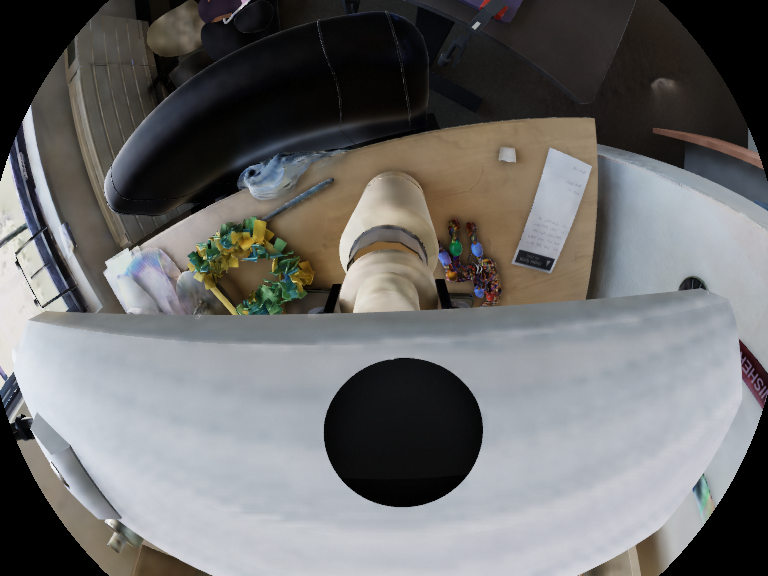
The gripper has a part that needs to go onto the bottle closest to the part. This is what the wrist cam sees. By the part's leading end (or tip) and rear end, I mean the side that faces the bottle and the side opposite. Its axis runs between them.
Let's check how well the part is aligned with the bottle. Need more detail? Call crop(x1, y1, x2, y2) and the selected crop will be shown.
crop(270, 190, 440, 360)
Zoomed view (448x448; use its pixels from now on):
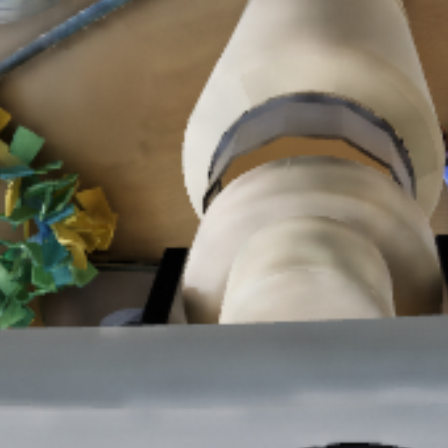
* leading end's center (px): (315, 264)
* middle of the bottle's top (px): (307, 231)
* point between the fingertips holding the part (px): (313, 256)
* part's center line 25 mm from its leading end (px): (312, 316)
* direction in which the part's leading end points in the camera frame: [0.04, -0.54, 0.84]
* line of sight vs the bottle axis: 31.1 degrees
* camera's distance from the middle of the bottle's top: 21.1 cm
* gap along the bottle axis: 6.6 mm
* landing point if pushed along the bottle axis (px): (315, 252)

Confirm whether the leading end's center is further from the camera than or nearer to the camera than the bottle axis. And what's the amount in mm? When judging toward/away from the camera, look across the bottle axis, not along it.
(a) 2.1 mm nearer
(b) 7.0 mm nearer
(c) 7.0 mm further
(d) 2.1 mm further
c

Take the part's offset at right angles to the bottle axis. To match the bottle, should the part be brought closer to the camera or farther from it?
Closer
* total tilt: 0.8 degrees
